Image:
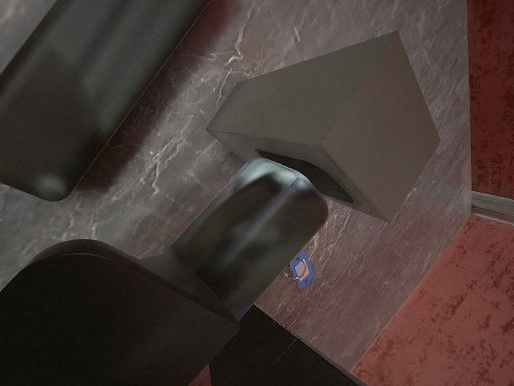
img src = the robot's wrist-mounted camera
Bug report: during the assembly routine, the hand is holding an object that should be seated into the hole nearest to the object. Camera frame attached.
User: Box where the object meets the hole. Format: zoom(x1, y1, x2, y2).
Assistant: zoom(160, 80, 410, 330)
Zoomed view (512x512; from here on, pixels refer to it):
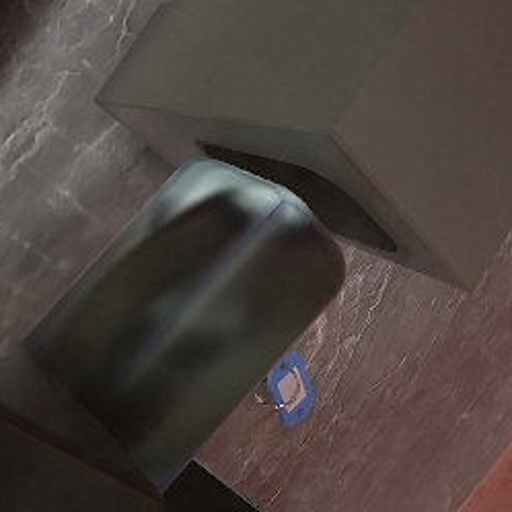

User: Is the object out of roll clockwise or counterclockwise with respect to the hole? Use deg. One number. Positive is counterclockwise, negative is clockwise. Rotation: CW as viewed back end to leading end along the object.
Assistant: 4

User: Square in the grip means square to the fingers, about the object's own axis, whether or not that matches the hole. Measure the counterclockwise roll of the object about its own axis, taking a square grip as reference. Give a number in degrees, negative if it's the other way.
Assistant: -2

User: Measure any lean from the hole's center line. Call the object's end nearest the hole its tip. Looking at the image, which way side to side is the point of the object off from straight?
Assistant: Right

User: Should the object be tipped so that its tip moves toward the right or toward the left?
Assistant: Its tip should move toward the left.

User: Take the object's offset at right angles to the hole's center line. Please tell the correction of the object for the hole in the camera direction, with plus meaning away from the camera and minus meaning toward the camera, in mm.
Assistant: +9.1 mm

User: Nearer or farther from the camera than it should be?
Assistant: nearer

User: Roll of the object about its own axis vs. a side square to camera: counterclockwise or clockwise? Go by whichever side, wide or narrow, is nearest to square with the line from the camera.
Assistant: Clockwise

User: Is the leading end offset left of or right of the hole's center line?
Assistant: Left

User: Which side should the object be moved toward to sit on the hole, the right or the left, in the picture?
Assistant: right

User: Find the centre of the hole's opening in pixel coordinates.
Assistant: (289, 194)

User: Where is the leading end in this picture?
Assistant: (274, 198)

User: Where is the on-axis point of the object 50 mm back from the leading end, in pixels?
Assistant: (111, 377)

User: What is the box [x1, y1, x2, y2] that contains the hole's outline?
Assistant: [202, 144, 396, 251]

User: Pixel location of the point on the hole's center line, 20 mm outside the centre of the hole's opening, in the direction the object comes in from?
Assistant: (241, 267)

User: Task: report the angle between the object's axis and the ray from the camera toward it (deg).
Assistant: 79 degrees

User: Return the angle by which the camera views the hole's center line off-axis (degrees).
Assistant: 77 degrees

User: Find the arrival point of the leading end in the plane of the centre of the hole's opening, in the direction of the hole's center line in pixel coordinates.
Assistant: (286, 180)

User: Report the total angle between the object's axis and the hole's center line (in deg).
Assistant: 9 degrees
